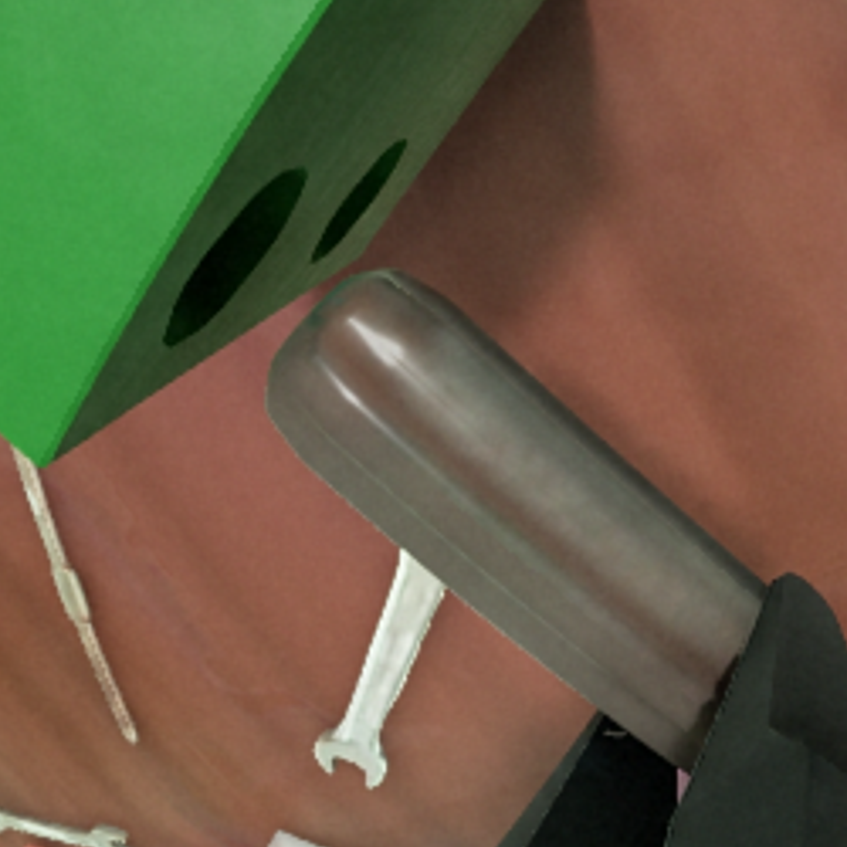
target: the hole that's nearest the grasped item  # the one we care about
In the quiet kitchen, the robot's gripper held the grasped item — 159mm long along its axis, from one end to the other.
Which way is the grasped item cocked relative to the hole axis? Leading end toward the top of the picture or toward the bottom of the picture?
Up
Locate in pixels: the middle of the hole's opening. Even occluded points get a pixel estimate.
x=236, y=256
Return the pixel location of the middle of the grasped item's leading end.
x=311, y=319
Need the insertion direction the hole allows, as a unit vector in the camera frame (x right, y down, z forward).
[-0.80, -0.60, -0.01]
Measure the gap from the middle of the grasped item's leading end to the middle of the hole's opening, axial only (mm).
9
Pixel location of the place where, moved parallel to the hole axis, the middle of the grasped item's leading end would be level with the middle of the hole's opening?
x=234, y=258
